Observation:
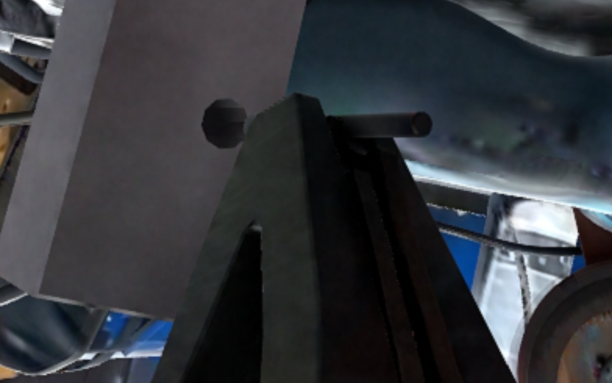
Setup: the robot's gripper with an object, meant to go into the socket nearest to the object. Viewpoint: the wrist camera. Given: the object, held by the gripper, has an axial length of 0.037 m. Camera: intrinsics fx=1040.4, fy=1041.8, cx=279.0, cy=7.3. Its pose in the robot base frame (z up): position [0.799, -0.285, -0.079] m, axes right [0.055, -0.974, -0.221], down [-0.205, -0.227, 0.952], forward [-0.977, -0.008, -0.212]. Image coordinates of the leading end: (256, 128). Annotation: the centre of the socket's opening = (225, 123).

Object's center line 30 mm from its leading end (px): (384, 125)
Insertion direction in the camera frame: [-0.46, 0.09, 0.89]
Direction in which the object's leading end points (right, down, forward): [-0.46, 0.11, 0.88]
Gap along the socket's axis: 18.5 mm

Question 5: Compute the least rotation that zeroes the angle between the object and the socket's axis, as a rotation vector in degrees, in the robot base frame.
[-1, -1, 0]

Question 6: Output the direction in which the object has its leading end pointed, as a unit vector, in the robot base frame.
[-0.91, 0.42, 0.02]

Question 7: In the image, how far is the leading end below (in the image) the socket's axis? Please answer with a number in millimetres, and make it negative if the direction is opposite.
0.5

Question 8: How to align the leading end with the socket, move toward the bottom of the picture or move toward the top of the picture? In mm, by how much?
Up, 0.5 mm

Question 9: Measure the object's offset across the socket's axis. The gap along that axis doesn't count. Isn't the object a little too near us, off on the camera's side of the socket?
Yes

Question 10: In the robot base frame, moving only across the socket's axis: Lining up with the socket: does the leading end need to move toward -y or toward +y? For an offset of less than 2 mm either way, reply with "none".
-y

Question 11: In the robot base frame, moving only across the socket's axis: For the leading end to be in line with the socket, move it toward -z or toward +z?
-z

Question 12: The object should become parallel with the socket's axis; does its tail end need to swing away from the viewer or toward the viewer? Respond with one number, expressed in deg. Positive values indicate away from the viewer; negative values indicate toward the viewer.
0

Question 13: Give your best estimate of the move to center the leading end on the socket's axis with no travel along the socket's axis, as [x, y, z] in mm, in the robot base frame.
[-1.5, -3.4, -1.4]

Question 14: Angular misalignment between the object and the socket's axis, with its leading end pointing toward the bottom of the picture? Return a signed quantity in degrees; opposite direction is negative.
1
